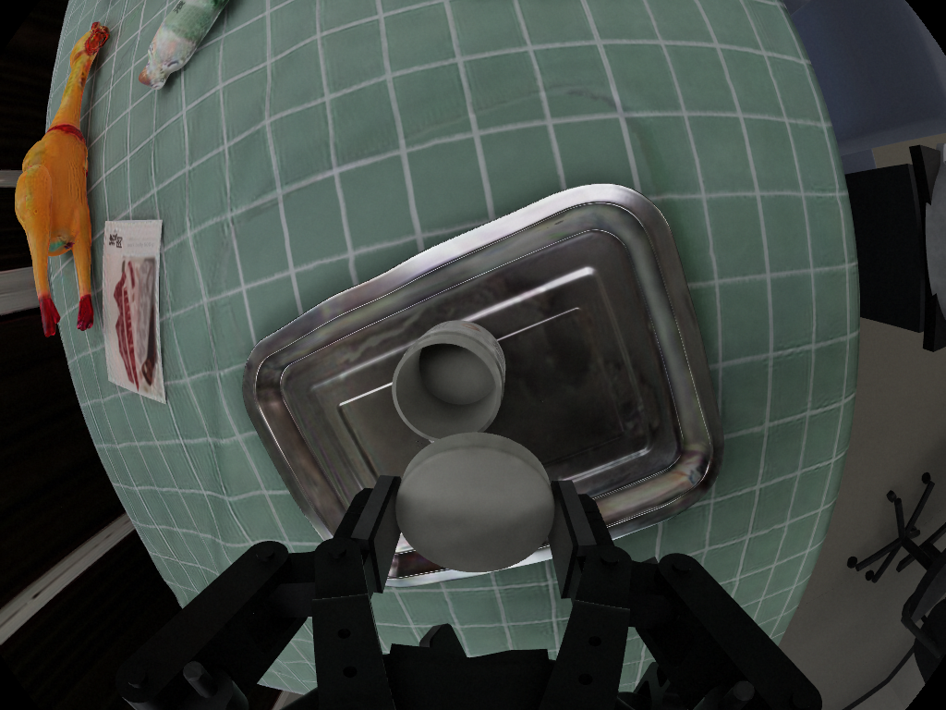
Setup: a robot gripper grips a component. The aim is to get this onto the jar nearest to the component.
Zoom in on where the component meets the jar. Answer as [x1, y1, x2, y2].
[260, 230, 650, 620]
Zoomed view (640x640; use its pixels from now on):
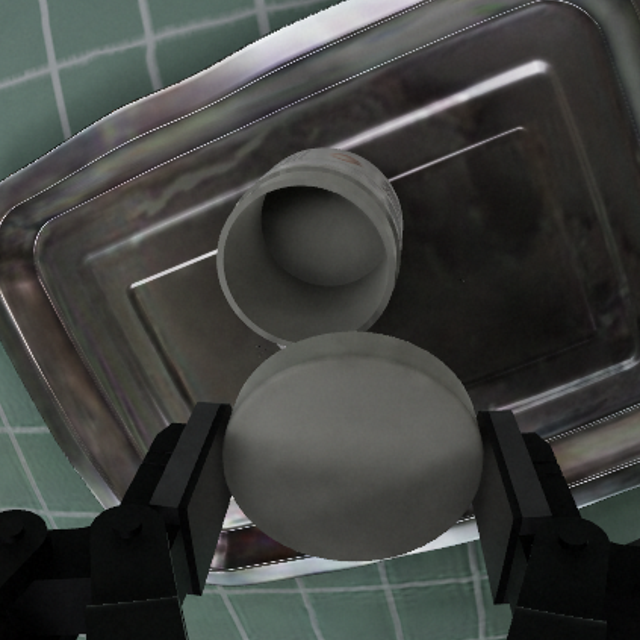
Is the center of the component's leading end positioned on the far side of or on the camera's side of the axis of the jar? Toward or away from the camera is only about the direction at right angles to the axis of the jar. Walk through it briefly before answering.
Leading end at x=353, y=441, jar at x=304, y=268
Gap along the axis ≈ 34.6 mm
Pushed straight on, it lands at x=365, y=366
Its miss has a component of 77.7 px away from the camera
Scale that way ≈ 3.52 px/mm
Offset = 77.7 / 3.52 = 22.1 mm
Final answer: Far side
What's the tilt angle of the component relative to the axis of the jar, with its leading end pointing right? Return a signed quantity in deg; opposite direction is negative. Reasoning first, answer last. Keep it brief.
Leading end at x=353, y=441
10 mm back along its center line: x=352, y=468
If it were straight, that would be at x=349, y=468
The difference has a component of 3.3 px right
At about 4.94 px/mm, that's 3.3 / 4.94 = 0.7 mm
Its tail end leans asin(0.7 / 10) = 4° that way, so its leading end points left
Final answer: -4
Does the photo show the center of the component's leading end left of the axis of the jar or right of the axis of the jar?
Right
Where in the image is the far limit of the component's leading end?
x=324, y=526
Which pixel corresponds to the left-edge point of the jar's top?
x=217, y=242
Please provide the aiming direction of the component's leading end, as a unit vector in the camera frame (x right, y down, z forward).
[0.03, -0.24, 0.97]
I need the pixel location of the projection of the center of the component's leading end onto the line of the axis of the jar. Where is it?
x=276, y=325
